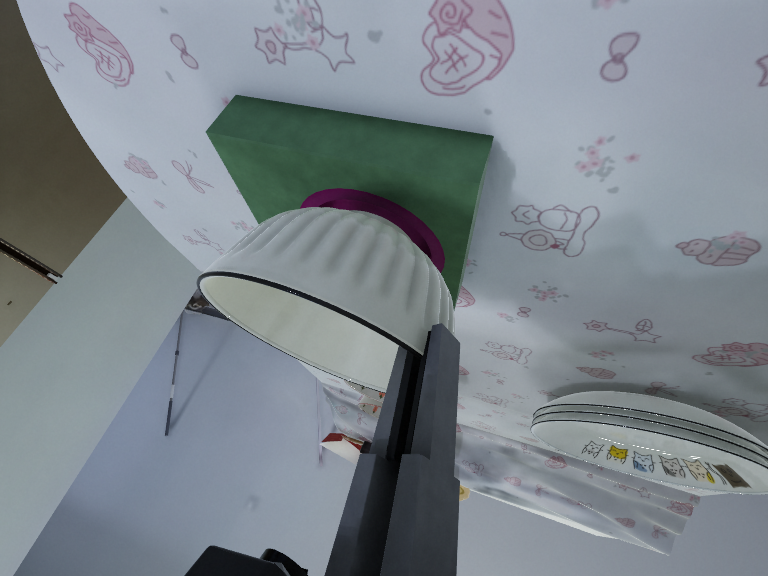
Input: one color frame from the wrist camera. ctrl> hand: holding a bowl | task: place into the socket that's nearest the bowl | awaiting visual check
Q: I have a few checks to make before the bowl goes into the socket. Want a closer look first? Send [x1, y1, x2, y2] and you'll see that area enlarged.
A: [220, 10, 650, 440]
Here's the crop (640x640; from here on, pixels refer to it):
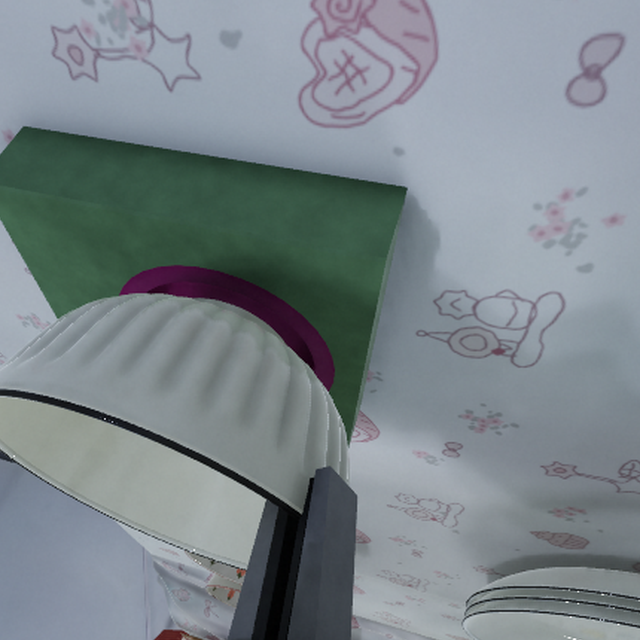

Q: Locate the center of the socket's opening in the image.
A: (223, 349)

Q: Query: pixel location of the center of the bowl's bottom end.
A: (229, 342)

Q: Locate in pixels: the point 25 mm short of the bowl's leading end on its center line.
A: (201, 402)

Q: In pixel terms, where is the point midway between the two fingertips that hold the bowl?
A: (313, 490)

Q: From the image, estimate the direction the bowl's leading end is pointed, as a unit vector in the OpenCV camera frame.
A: [0.36, -0.84, 0.40]

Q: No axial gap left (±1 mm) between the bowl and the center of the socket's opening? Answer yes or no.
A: no

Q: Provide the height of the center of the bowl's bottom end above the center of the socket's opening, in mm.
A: 16.5

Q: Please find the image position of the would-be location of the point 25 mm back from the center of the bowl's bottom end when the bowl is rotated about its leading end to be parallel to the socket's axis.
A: (203, 401)

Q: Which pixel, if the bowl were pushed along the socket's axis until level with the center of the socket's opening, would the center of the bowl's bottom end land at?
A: (244, 307)

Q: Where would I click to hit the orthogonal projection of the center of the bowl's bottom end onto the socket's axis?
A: (209, 381)

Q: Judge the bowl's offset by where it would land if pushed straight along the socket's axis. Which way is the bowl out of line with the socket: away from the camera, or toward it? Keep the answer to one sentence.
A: It is out of line toward the camera.

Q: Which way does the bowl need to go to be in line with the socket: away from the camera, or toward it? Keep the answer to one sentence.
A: It needs to go away from the camera.

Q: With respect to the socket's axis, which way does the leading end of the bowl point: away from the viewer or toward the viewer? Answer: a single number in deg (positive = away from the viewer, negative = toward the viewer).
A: -2.6

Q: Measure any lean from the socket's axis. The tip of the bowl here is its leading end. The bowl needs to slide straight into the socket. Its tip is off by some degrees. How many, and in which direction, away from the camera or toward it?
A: 2.6 degrees, toward the camera.

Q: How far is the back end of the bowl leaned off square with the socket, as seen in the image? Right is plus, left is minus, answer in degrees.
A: -1.7°

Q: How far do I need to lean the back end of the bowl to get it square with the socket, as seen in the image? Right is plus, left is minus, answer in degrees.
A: 1.7°
